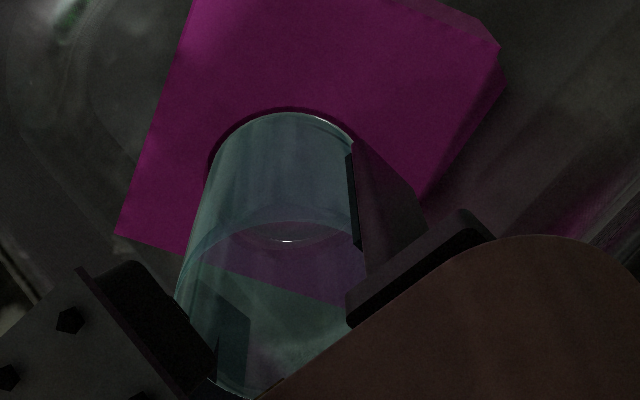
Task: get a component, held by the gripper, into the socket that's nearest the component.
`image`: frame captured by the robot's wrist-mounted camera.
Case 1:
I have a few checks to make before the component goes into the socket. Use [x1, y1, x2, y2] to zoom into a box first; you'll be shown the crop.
[130, 0, 480, 350]
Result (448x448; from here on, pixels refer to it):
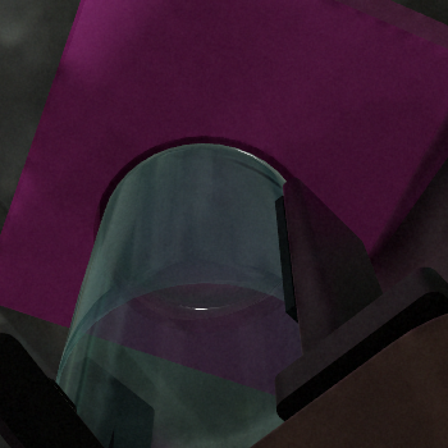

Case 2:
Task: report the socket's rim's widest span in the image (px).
222 px

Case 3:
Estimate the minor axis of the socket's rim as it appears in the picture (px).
195 px

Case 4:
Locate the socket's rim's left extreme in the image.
[93, 238]

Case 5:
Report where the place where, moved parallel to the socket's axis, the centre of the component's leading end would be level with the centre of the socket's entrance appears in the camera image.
[204, 221]

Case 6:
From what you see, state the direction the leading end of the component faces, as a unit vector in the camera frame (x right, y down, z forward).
[-0.04, -0.49, 0.87]

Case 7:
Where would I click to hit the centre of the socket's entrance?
[204, 239]

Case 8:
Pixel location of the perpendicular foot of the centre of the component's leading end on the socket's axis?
[204, 252]

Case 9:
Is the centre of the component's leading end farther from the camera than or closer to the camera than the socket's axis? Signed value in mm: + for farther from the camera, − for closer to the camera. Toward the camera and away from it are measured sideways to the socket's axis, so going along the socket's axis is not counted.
-5.5

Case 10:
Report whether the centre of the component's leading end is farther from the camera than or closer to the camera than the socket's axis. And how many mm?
Closer, 5.5 mm

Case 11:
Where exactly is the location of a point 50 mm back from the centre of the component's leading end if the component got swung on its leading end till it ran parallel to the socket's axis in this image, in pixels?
[202, 344]

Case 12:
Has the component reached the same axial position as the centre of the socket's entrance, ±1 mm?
No

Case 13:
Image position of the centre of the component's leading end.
[203, 232]
